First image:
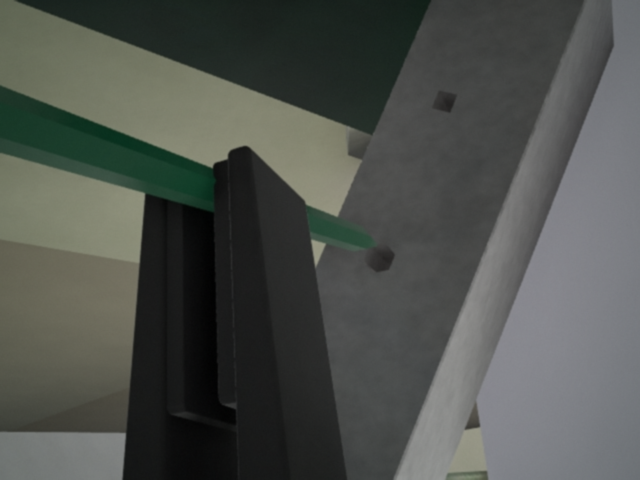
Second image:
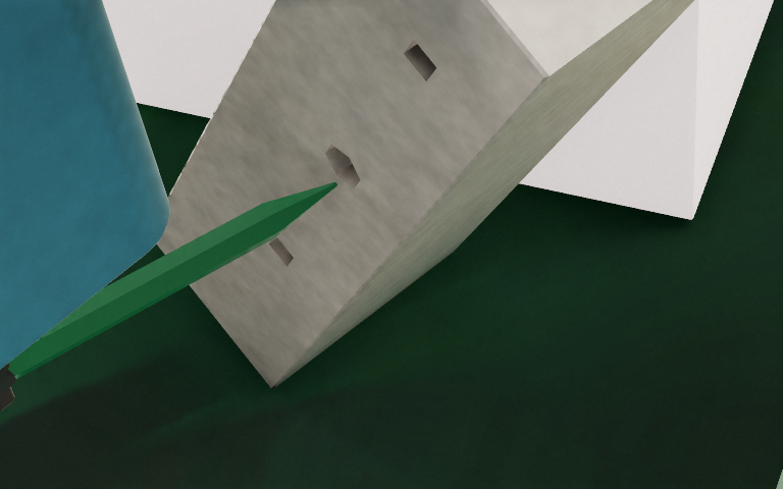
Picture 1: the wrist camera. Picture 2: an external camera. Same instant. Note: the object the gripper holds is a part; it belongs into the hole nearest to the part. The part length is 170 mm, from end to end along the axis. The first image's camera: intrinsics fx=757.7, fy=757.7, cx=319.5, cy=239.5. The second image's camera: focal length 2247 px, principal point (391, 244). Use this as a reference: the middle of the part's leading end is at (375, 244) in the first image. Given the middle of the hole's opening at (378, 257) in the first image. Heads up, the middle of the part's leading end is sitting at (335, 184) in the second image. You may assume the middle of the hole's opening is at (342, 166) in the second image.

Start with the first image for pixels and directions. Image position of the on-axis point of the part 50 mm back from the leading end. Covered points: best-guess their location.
(315, 224)
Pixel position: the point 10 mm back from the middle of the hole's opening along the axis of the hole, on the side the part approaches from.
(368, 248)
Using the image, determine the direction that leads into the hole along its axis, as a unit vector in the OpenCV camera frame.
[0.37, 0.29, 0.88]
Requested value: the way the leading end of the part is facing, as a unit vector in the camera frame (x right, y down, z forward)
[0.35, 0.10, 0.93]
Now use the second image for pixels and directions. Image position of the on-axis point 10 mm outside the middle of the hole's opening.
(303, 195)
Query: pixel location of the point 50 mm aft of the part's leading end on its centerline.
(127, 296)
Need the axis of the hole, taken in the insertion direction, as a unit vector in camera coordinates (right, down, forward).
[0.73, -0.55, 0.40]
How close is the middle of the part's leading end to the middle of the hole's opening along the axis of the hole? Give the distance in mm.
2 mm
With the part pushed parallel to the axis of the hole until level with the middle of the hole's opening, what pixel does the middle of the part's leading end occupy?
(344, 178)
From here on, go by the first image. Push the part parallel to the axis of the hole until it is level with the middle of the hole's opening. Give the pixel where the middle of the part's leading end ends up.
(378, 246)
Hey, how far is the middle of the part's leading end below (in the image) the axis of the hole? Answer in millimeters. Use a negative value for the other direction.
-3
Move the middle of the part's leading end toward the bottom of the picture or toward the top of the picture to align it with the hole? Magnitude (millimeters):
down, 3 mm
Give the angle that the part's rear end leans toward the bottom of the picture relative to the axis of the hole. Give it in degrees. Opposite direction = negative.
11
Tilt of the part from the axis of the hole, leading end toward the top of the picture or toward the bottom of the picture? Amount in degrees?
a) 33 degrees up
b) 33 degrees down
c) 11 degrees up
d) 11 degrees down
c
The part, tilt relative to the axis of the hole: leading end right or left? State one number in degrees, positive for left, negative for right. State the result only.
0
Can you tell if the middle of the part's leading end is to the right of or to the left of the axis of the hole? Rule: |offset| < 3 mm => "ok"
ok
